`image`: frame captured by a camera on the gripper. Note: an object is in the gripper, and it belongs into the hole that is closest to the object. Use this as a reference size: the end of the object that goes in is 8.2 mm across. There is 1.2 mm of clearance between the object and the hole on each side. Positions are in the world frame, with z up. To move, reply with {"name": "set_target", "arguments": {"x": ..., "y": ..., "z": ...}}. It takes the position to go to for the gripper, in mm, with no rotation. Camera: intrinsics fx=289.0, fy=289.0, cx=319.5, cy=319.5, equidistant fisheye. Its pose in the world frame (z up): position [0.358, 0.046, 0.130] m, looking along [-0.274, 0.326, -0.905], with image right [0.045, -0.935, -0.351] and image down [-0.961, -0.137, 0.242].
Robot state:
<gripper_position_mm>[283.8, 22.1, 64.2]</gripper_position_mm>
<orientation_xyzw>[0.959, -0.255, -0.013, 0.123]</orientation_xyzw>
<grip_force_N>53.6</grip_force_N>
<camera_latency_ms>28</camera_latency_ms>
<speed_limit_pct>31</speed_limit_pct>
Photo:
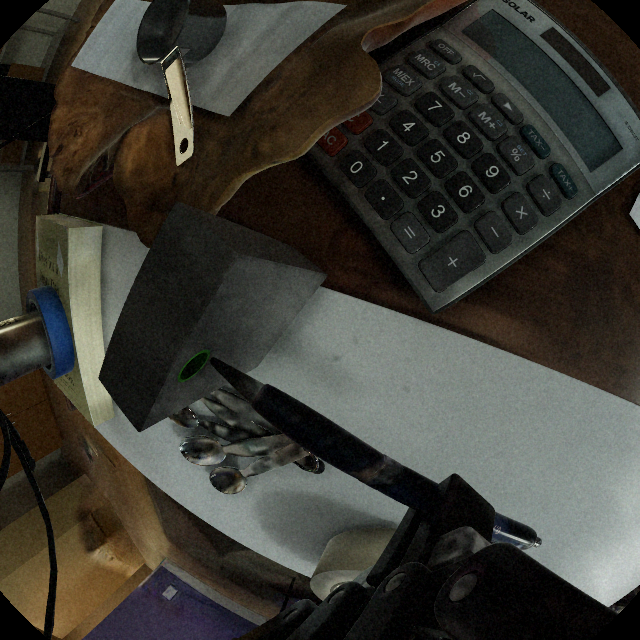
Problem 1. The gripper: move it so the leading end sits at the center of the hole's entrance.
{"name": "set_target", "arguments": {"x": 281.9, "y": 25.8, "z": 67.4}}
